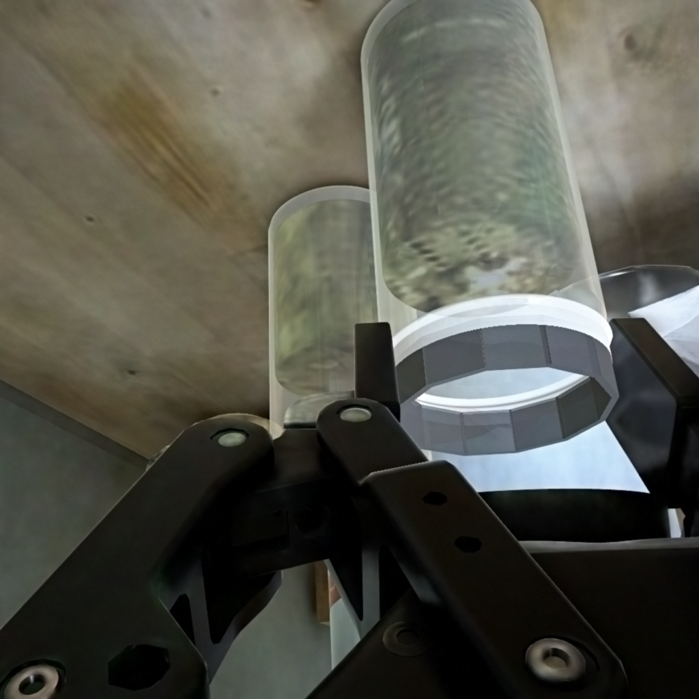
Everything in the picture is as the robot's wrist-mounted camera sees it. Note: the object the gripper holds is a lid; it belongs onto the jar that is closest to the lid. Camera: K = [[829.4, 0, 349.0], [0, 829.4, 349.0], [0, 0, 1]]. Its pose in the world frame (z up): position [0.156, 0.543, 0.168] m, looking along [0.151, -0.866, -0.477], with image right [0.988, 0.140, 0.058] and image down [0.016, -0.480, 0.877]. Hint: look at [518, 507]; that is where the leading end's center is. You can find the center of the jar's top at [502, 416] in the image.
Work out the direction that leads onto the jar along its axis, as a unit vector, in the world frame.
[0.00, 0.00, -1.00]

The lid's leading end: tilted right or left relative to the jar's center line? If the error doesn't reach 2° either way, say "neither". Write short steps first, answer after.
Leading end at [518, 507]
10 mm back along its center line: [523, 564]
If it were straight, that would be at [527, 562]
The difference has a component of 4.6 px left
At about 5.76 px/mm, that's 4.6 / 5.76 = 0.8 mm
Its tail end leans asin(0.8 / 10) = 5° that way, so its leading end points right
So: right

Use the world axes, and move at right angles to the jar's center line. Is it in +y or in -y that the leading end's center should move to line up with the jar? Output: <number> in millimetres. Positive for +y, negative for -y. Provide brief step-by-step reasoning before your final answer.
Move right ≈ -0.3 mm, along [0.93, 0.36, 0.00]
Move away from the camera ≈ 5.1 mm, along [0.36, -0.93, 0.00]
y: -0.3 × 0.36 + 5.1 × -0.93 = -4.9 mm
So: -4.9

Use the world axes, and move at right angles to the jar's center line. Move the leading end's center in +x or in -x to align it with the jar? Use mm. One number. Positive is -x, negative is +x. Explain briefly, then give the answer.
Move right ≈ -0.3 mm, along [0.93, 0.36, 0.00]
Move away from the camera ≈ 5.1 mm, along [0.36, -0.93, 0.00]
x: -0.3 × 0.93 + 5.1 × 0.36 = 1.6 mm
So: -1.6

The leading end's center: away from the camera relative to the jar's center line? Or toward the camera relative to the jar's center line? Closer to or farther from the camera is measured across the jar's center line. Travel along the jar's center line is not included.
toward

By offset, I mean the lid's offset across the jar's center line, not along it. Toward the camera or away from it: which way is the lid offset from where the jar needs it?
Toward

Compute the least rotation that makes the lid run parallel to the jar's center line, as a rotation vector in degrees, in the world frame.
[-12, 1, 0]

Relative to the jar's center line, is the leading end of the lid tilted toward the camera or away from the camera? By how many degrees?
toward, 11°
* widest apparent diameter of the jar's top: 225 px
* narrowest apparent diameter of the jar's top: 88 px
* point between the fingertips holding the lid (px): [493, 360]
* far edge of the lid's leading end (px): [522, 520]
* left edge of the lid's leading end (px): [381, 513]
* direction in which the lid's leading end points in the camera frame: [-0.02, -0.96, 0.30]
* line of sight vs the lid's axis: 84°
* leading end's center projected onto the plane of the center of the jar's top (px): [502, 405]
